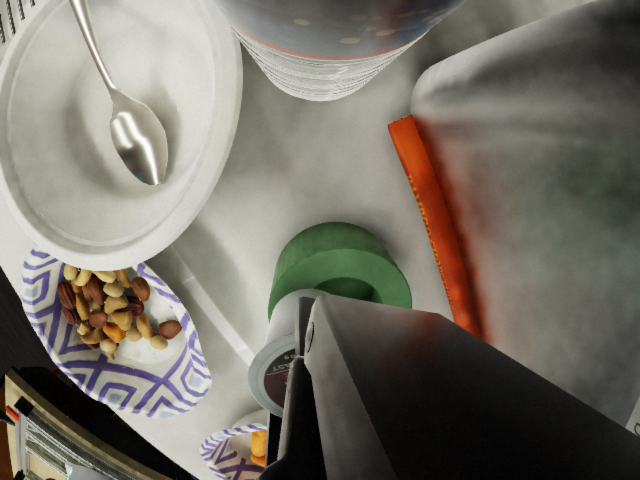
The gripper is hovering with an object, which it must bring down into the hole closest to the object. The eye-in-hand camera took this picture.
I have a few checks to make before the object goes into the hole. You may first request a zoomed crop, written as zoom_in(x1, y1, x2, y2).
zoom_in(160, 210, 390, 440)
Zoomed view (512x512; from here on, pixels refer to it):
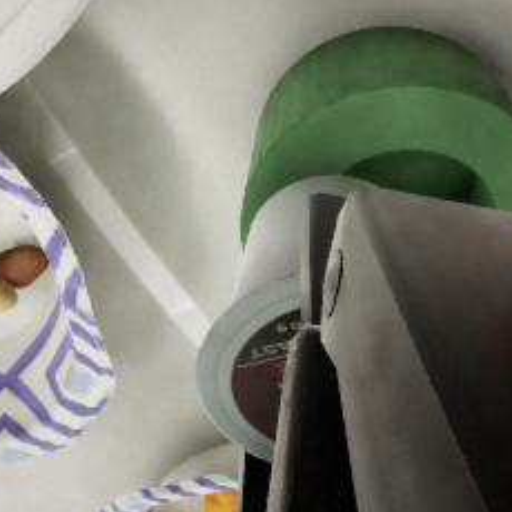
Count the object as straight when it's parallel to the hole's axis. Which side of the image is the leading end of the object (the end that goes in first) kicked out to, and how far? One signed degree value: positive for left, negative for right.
2°
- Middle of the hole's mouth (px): (404, 236)
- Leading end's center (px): (329, 243)
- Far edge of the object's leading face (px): (339, 305)
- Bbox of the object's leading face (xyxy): [248, 173, 410, 306]
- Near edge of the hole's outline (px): (396, 150)
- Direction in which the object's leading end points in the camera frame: [-0.09, -0.33, 0.94]
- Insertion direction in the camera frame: [-0.05, -0.33, 0.94]
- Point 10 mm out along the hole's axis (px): (409, 262)
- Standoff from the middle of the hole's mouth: 0.8 mm
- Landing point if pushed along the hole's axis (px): (329, 242)
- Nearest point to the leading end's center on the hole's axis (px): (404, 238)
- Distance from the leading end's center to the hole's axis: 16.7 mm
